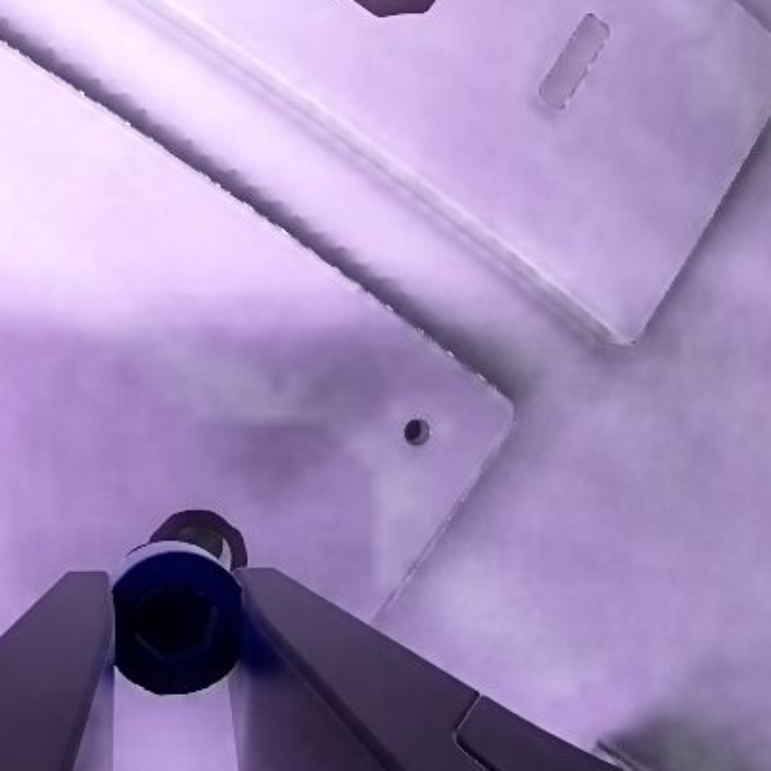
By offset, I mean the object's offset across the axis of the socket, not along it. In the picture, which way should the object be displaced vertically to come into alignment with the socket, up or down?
Down
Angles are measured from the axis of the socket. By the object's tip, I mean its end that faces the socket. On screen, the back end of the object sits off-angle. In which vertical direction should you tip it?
Down
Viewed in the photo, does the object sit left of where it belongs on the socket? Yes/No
Yes
